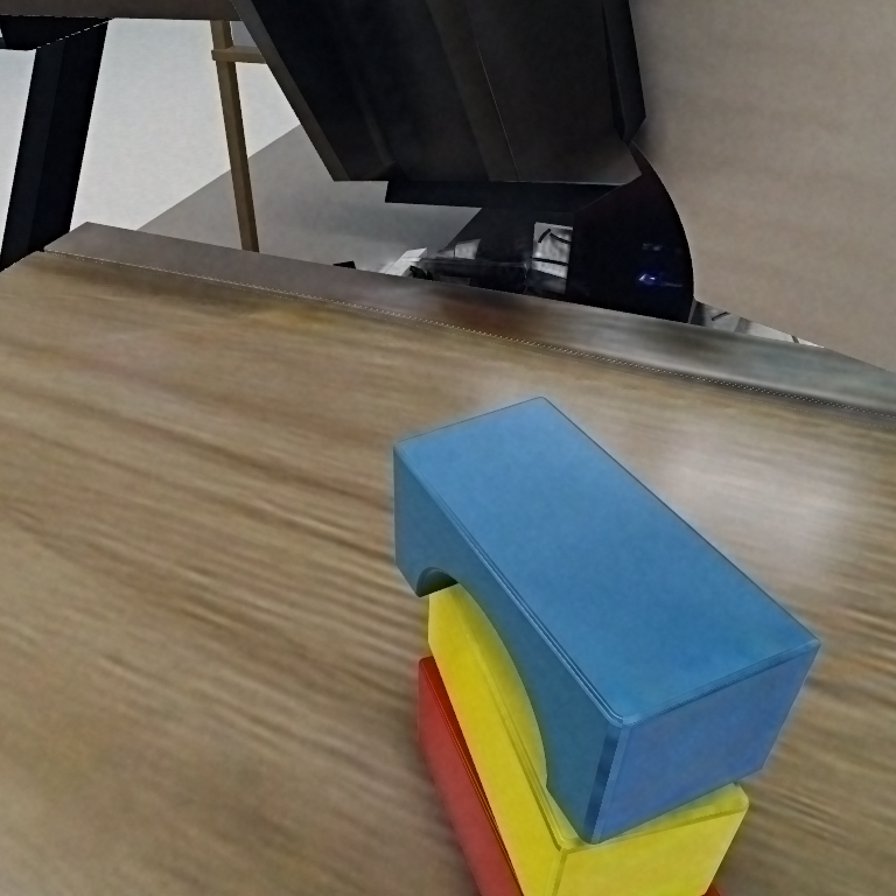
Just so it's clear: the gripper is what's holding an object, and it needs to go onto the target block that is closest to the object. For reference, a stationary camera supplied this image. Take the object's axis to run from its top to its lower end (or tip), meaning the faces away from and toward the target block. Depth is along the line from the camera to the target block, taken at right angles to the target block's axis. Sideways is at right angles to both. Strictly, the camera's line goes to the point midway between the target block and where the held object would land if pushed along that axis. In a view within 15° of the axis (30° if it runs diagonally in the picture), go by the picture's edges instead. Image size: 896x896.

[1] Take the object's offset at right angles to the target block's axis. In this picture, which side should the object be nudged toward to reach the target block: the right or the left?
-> It should be nudged toward the left.

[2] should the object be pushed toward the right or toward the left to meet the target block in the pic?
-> toward the left

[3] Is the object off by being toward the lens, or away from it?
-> Toward the lens, 12.3 mm.

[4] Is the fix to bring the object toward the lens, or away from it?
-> Away from the lens, 12.3 mm.

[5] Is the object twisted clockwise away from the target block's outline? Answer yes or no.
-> No

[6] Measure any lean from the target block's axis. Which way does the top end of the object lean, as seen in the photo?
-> Left

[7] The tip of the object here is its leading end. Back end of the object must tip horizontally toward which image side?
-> Right

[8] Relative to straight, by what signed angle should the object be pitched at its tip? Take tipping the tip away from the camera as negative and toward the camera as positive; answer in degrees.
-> +5°

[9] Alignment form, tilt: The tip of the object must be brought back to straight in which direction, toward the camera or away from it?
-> The tip must be brought back 5° toward the camera.
